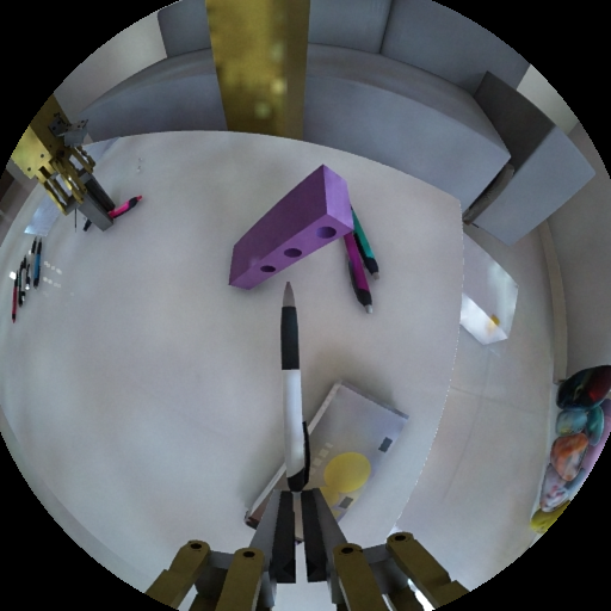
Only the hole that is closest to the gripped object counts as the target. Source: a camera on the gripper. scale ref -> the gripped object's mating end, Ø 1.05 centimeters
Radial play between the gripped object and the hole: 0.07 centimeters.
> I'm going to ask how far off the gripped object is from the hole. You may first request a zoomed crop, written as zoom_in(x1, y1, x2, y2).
zoom_in(220, 240, 340, 360)
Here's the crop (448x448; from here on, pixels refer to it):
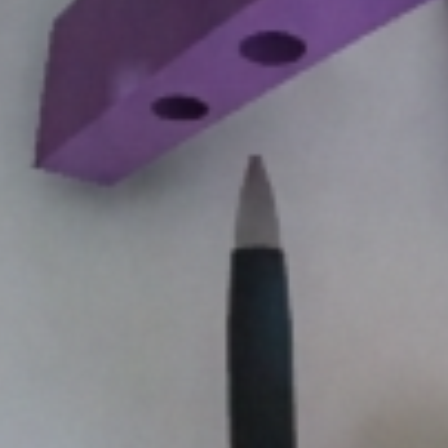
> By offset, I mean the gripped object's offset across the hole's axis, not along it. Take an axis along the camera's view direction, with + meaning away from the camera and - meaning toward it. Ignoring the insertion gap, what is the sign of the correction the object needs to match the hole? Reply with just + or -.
-
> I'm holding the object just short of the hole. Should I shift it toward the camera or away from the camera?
I should shift it toward the camera.
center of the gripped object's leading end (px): x=255, y=156
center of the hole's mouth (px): x=272, y=48
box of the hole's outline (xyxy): [238, 31, 306, 65]
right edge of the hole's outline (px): x=306, y=49
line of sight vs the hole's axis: 59.7°
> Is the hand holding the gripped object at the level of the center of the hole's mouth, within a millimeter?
no
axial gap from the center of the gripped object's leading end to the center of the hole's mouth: 18.6 mm
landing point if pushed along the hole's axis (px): x=257, y=62
